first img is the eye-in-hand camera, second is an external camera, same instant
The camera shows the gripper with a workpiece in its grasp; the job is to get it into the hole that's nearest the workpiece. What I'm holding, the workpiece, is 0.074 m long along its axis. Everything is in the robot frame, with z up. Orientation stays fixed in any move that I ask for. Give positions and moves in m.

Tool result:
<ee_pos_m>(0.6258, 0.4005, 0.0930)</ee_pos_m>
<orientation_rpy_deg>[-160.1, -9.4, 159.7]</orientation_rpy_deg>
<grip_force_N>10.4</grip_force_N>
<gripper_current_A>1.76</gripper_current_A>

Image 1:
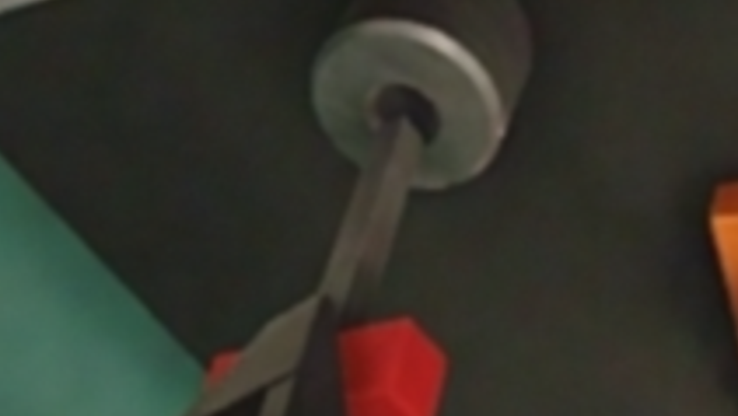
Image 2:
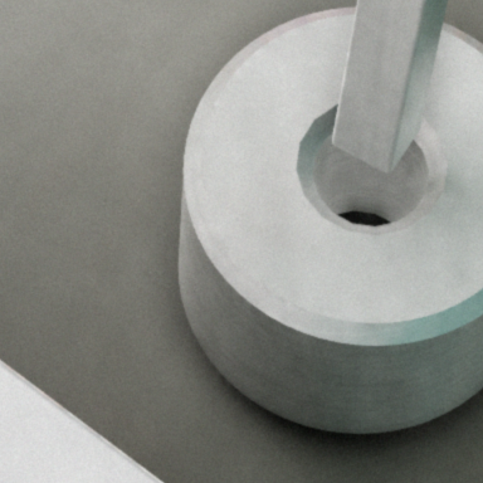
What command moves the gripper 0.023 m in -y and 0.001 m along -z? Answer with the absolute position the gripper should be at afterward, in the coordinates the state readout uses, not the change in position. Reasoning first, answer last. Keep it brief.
Now at (0.6258, 0.4005, 0.0930)
Move by (0.0000, -0.0230, -0.0010)
x: 0.6258 + 0.0000 = 0.6258
y: 0.4005 - 0.0230 = 0.3775
z: 0.0930 - 0.0010 = 0.0920
Final answer: (0.6258, 0.3775, 0.0920)
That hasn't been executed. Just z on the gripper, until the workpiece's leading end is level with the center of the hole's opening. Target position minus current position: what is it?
(0.0000, 0.0000, -0.0046)
